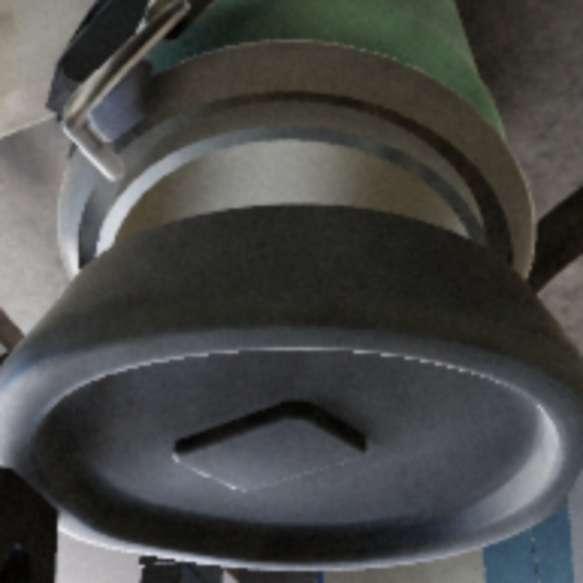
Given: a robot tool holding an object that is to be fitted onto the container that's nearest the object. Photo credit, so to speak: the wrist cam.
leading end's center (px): (289, 371)
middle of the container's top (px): (292, 296)
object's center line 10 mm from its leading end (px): (287, 430)
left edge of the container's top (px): (95, 287)
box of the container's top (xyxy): [94, 129, 489, 413]
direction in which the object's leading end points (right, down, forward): [0.01, -0.82, 0.57]
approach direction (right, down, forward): [0.02, -0.73, 0.68]
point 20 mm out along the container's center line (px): (288, 388)
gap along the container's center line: 19.6 mm
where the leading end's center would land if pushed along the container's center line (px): (293, 280)
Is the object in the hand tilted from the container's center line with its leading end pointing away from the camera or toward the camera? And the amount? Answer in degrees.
9° toward
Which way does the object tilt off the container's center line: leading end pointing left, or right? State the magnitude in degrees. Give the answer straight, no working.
1° left
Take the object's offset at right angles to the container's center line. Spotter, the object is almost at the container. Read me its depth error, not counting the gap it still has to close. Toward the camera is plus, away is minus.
+3.8 mm
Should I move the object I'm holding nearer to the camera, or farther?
I should move it farther.
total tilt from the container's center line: 9°
